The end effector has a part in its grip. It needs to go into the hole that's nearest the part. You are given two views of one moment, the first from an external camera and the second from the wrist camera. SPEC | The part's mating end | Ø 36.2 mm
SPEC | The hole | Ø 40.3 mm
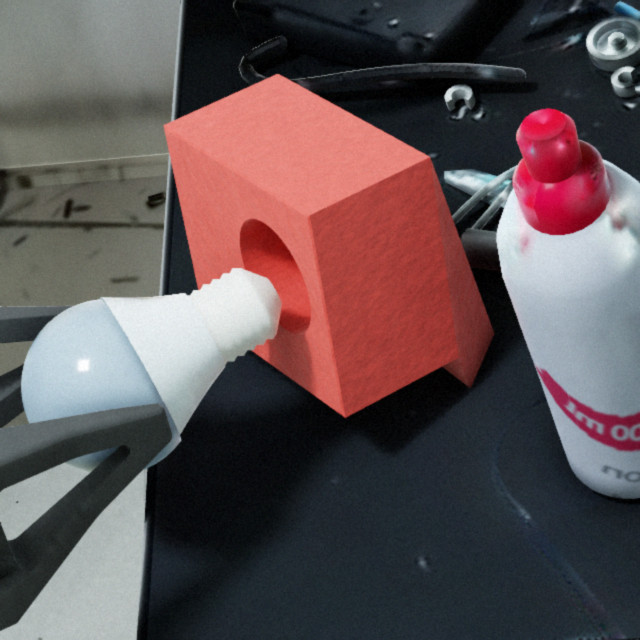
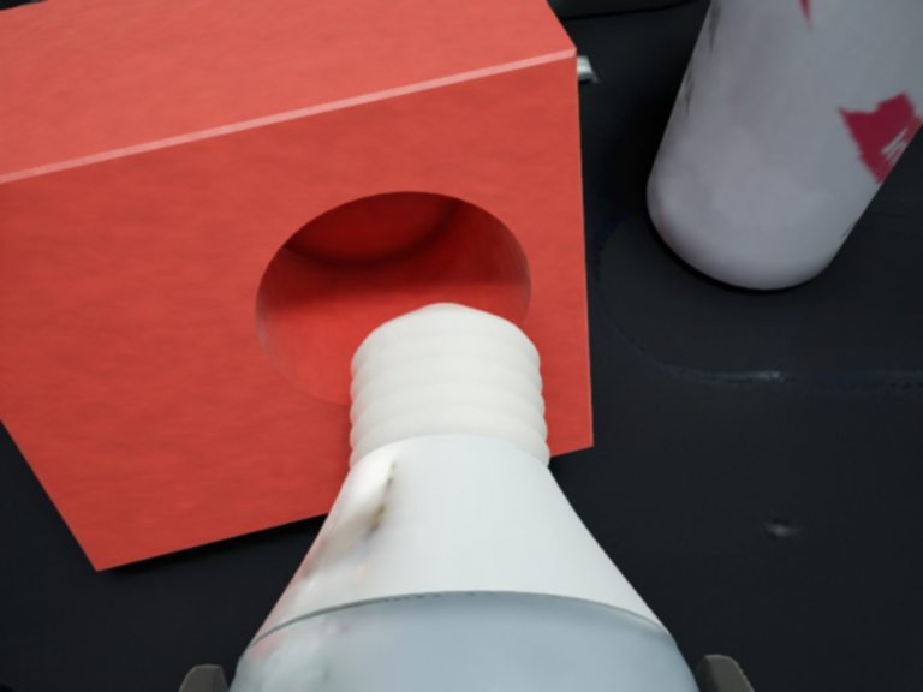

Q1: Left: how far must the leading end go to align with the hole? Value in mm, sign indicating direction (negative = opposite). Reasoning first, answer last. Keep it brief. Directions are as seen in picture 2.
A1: Leading end at (443, 323), hole at (395, 309)
Gap along the axis ≈ 4.4 mm
Pushed straight in, it lands at (437, 304)
Its miss has a component of 41.1 px right
Scale that way ≈ 6.95 px/mm
Offset = 41.1 / 6.95 = 5.9 mm
Answer: 5.9
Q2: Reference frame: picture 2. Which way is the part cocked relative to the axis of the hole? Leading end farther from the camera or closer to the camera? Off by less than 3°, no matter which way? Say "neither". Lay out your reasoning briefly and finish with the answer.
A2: If it were straight, the part would be seen about 43° from end-on
It's seen about 55° from end-on
Its rear end leans 55 - 43 = 12° farther from the camera, so its leading end points closer to the camera
Answer: closer
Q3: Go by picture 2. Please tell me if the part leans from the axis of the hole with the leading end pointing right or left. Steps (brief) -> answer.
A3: Leading end at (443, 323)
50 mm back along its center line: (459, 678)
If it were straight, that would be at (539, 625)
The difference has a component of 93.6 px left
At about 8.99 px/mm, that's 93.6 / 8.99 = 10.4 mm
Its rear end leans asin(10.4 / 50) = 12° that way, so its leading end points right
Answer: right
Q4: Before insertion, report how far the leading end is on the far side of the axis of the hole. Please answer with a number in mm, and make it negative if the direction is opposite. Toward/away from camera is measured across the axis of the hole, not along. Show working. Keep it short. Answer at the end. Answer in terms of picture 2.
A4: Picture 2: leading end at (443, 323), hole at (395, 309)
Picture 1: leading end at (274, 291), hole at (274, 276)
Let g be the gap along the axis, d the offset away from picture 2's camera, and s the offset to the right in picture 2
s ≈ 5.9 mm
In picture 2 it looks 3.7 mm out along the axis: 0.66 g + 0.75 d - 0.02 s = 3.7
In picture 1 it looks 4.1 mm across the axis (down is positive): 0.86 d + 0.51 s = 4.1
Solving: g = 4.3 mm, d = 1.3 mm
Answer: 1.3
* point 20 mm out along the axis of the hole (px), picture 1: (222, 302)
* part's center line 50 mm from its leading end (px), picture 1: (137, 368)
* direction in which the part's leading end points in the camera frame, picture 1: [0.86, -0.49, 0.14]
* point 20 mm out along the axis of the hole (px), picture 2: (423, 408)
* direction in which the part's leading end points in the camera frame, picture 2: [-0.05, -0.83, 0.56]
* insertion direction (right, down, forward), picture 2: [-0.22, -0.67, 0.71]
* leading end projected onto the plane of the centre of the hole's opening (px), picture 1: (285, 286)
